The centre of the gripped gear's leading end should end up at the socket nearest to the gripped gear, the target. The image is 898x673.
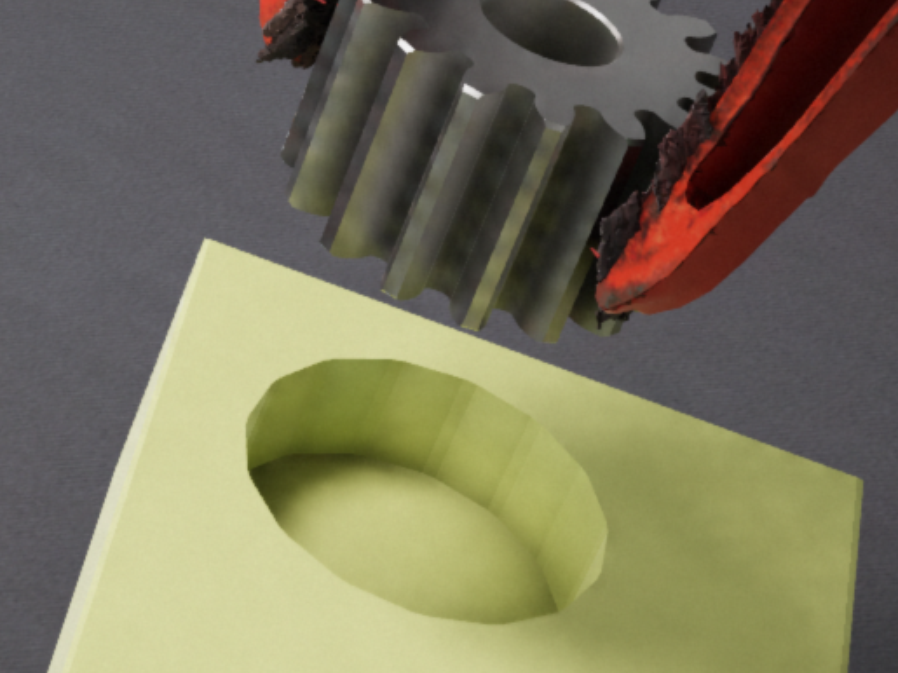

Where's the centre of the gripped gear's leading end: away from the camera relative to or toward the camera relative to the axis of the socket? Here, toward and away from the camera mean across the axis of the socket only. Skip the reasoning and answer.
Toward
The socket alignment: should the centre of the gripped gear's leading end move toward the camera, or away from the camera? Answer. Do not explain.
Away
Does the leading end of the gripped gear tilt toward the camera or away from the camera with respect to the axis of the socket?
Toward
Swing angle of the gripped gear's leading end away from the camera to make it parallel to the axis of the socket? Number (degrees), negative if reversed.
5
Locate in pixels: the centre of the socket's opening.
(427, 486)
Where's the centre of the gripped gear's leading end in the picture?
(468, 223)
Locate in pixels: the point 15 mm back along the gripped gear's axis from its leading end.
(517, 106)
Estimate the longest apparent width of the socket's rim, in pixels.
382
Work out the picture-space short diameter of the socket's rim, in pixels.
233
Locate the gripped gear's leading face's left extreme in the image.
(284, 145)
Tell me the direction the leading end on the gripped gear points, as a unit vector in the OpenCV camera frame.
[-0.31, 0.77, 0.55]
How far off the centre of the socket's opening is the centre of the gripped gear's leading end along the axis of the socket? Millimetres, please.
38 mm
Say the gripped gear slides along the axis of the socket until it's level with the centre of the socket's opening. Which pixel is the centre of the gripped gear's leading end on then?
(355, 480)
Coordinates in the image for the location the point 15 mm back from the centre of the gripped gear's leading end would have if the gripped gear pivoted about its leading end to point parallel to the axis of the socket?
(517, 112)
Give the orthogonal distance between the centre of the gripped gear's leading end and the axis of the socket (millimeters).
9
